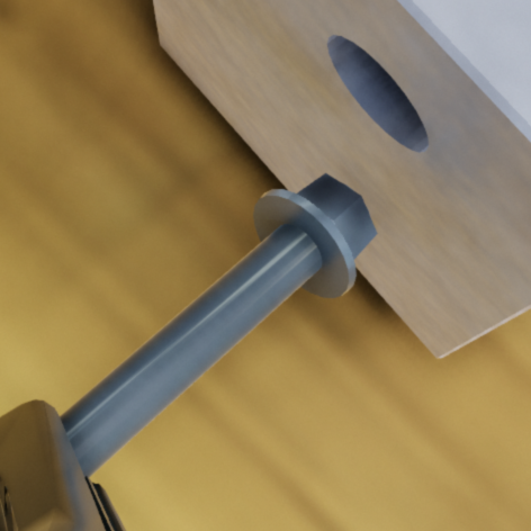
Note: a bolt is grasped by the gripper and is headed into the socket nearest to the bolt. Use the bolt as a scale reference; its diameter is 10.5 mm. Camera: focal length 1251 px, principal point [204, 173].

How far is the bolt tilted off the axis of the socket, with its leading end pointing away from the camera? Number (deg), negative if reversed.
20

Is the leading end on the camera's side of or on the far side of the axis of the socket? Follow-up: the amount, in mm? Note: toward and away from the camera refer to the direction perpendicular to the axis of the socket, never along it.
8.5 mm to the far side

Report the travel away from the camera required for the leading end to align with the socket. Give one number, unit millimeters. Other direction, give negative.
-8.5
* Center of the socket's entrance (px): [376, 94]
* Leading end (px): [346, 206]
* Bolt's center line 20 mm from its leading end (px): [180, 352]
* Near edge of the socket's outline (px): [392, 78]
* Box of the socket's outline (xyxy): [327, 34, 428, 152]
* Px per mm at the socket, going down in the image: 12.7
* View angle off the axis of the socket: 74 degrees
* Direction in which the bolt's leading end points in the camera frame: [0.69, -0.55, 0.47]

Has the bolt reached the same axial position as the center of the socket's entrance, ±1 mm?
No
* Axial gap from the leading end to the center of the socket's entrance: 5.9 mm
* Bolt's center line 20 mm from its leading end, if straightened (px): [164, 359]
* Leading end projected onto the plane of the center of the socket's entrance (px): [398, 162]
